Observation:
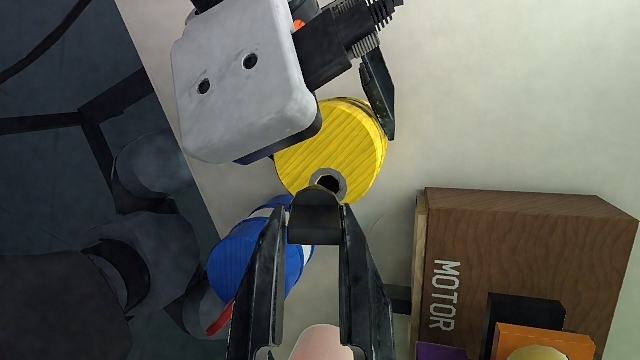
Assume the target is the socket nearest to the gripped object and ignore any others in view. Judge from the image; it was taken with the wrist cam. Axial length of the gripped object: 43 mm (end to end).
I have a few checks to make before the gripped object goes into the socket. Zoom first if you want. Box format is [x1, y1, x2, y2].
[250, 120, 360, 230]
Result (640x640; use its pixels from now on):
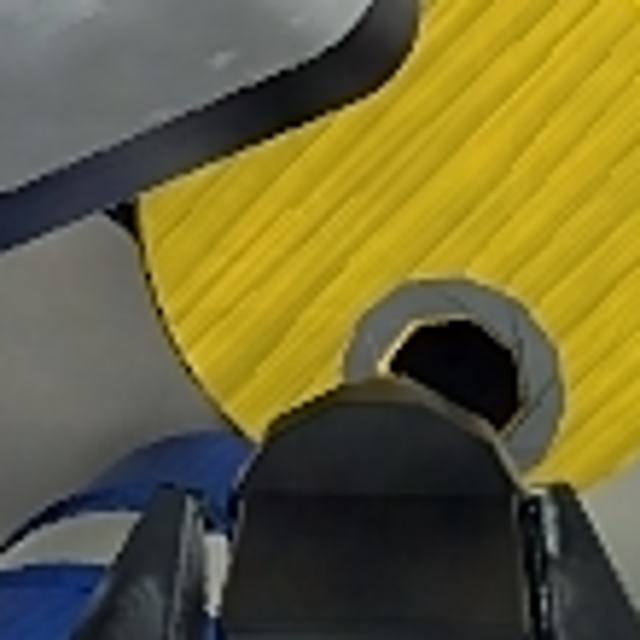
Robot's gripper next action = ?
Tilt the gripped object's back end 14° to the left and 3° toward the top of the picture, pivoting on its leading end. Move the gripped object 4 mm toward the bottom of the picture. Then push it straight in.
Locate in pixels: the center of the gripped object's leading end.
(384, 425)
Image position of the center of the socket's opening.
(451, 388)
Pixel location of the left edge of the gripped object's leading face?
(322, 426)
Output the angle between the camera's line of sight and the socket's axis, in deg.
22
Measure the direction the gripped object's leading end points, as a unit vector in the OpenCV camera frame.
[0.01, -0.33, 0.94]
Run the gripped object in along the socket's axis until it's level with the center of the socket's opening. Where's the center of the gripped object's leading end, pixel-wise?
(449, 347)
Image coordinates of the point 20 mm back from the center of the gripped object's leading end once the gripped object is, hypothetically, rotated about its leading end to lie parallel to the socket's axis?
(313, 510)
